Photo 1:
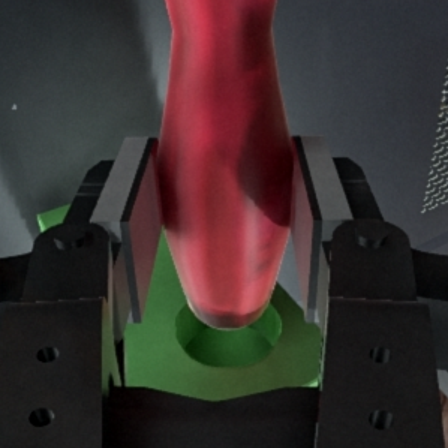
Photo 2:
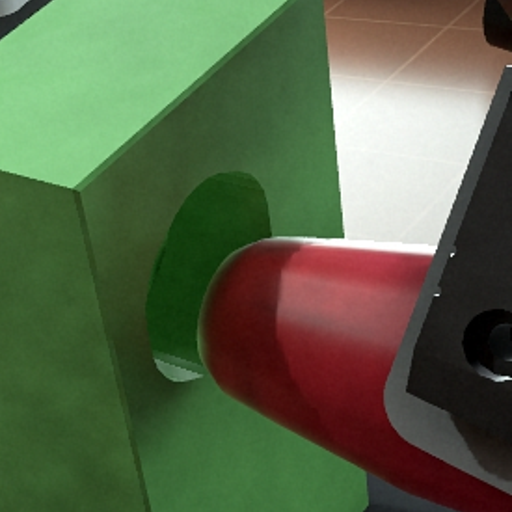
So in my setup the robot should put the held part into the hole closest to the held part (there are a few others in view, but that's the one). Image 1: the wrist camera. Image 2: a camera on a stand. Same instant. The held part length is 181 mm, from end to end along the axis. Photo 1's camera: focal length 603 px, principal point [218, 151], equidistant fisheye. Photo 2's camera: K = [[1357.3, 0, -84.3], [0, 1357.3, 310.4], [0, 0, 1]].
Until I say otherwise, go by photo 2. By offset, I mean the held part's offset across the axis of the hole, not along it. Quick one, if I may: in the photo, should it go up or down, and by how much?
Up, 3.3 mm
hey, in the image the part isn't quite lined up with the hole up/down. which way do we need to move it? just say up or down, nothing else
up
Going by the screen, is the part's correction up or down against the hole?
The correction is up on the screen.
